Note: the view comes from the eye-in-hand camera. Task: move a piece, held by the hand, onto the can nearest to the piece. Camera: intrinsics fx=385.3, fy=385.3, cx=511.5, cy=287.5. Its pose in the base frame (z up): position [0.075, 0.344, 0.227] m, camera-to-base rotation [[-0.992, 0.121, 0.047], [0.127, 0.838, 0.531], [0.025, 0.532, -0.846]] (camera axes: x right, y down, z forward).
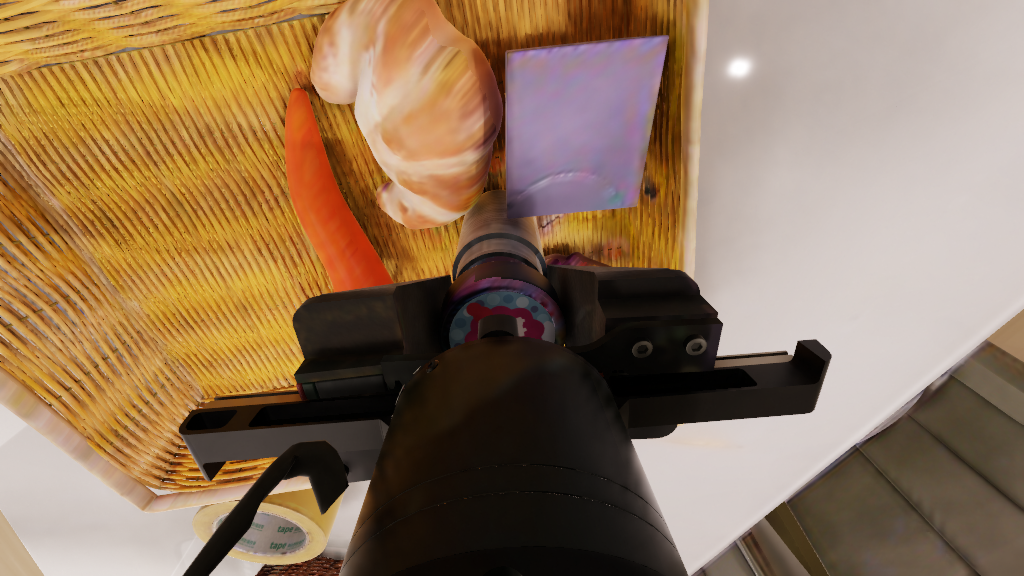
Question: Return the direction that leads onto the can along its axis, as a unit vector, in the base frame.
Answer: [0.00, 0.00, -1.00]

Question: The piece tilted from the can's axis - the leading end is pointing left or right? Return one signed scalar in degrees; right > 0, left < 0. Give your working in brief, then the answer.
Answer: Leading end at (501, 315)
10 mm back along its center line: (502, 328)
If it were straight, that would be at (501, 330)
The difference has a component of 0.6 px right
At about 2.54 px/mm, that's 0.6 / 2.54 = 0.2 mm
Its rear end leans asin(0.2 / 10) = 1° that way, so its leading end points left
So: -1

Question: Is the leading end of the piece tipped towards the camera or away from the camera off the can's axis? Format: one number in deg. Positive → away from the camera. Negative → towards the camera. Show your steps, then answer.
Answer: If it were straight, the piece would be seen about 36° from end-on
It's seen about 31° from end-on
Its rear end leans 36 - 31 = 5° towards the camera, so its leading end points away from the camera
So: 5

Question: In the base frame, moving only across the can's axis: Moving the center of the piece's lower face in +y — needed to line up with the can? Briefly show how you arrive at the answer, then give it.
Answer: Move right ≈ -0.7 mm, along [-0.99, 0.14, 0.00]
Move away from the camera ≈ -3.1 mm, along [0.14, 0.99, 0.00]
y: -0.7 × 0.14 + -3.1 × 0.99 = -3.2 mm
So: no

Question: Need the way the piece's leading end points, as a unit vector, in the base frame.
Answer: [0.04, 0.09, -1.00]

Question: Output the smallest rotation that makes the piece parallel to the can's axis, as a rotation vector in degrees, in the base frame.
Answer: [-5, 2, 0]

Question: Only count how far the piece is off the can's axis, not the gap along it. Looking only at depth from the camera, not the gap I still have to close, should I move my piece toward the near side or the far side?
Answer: Toward the near side.

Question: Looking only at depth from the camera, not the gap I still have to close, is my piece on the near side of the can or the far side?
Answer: It's on the far side.

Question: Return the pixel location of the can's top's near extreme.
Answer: (499, 251)

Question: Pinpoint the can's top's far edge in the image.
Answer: (499, 329)

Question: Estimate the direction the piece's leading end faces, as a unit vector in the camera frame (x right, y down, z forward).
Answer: [-0.05, -0.45, 0.89]

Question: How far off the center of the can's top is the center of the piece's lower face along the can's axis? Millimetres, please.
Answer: 12.3 mm

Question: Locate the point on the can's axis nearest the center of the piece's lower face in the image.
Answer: (499, 308)

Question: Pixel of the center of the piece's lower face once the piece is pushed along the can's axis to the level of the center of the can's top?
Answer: (501, 298)

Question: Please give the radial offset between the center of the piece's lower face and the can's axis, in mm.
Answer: 3.2 mm
